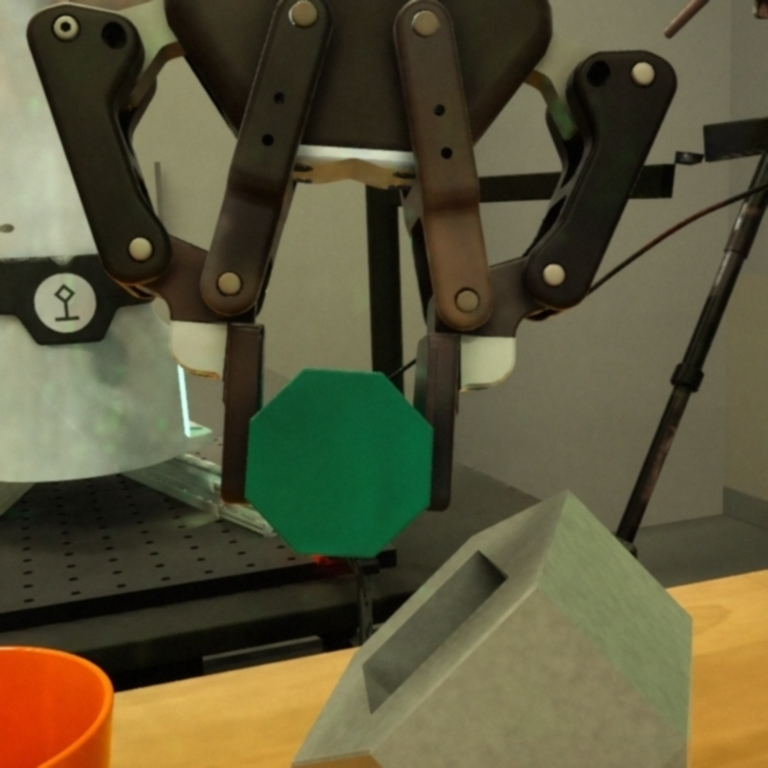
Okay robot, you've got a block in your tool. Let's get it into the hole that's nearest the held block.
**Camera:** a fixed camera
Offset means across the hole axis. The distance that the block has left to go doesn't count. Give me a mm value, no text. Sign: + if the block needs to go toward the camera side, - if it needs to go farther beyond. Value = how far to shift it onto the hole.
-2.6

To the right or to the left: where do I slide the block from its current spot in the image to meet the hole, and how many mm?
To the left, 10.1 mm

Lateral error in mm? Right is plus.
10.1 mm

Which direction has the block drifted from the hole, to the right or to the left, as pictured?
It has drifted to the right.
